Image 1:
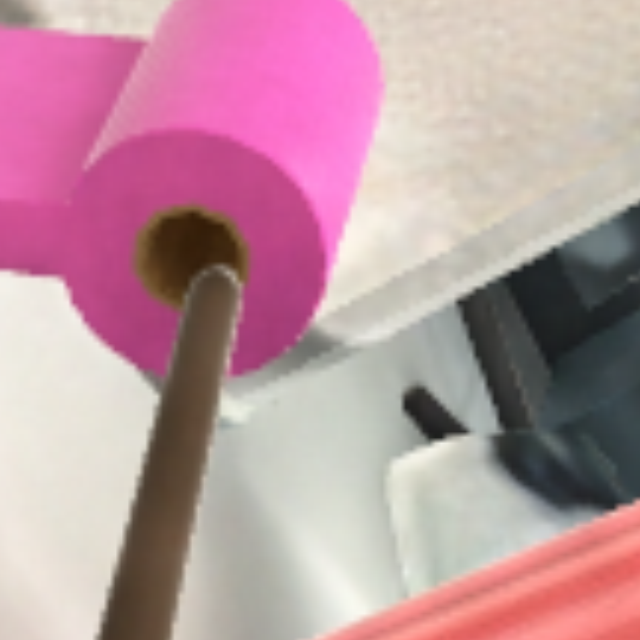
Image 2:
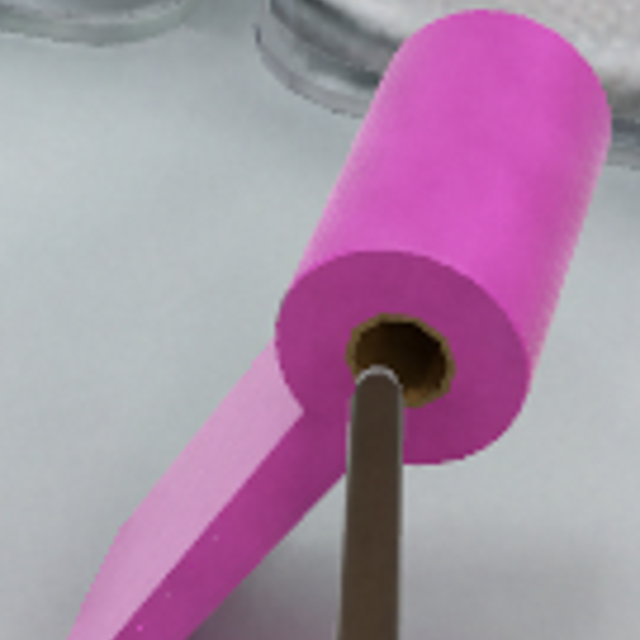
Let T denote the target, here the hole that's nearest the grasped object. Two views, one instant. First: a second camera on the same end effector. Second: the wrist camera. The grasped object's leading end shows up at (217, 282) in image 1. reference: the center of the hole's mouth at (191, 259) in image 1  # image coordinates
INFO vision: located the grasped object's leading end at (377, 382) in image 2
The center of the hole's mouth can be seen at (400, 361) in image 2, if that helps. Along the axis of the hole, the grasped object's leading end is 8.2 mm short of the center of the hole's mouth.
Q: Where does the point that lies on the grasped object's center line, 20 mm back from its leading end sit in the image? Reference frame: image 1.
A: (178, 453)

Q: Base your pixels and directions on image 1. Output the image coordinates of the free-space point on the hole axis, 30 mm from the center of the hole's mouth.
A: (122, 430)

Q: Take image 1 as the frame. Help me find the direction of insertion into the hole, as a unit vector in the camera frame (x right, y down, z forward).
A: [0.20, -0.57, 0.79]

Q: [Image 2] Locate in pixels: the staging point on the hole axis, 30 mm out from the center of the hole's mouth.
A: (307, 599)

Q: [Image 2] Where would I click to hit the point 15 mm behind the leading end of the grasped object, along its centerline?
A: (372, 520)

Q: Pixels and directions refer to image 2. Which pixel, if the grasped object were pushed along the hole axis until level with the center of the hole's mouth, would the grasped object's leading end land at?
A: (401, 322)

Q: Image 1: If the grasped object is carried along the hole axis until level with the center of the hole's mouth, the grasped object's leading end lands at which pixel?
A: (234, 239)

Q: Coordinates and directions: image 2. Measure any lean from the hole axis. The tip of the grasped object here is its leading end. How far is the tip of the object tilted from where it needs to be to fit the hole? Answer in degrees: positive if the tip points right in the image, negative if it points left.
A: -13°

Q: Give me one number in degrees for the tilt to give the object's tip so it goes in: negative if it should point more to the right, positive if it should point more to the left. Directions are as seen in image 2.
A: -13°

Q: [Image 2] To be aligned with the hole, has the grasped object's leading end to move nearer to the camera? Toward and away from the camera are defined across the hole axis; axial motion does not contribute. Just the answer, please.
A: No

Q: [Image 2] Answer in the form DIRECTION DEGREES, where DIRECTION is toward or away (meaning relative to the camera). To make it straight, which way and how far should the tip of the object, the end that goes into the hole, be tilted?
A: away 2

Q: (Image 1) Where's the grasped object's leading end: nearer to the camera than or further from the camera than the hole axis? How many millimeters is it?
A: 2.9 mm nearer

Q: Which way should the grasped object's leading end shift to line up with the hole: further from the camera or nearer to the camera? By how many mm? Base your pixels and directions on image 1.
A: 2.9 mm further

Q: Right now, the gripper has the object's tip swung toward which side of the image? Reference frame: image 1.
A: Left

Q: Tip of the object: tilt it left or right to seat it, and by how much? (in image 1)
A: Right by 5°
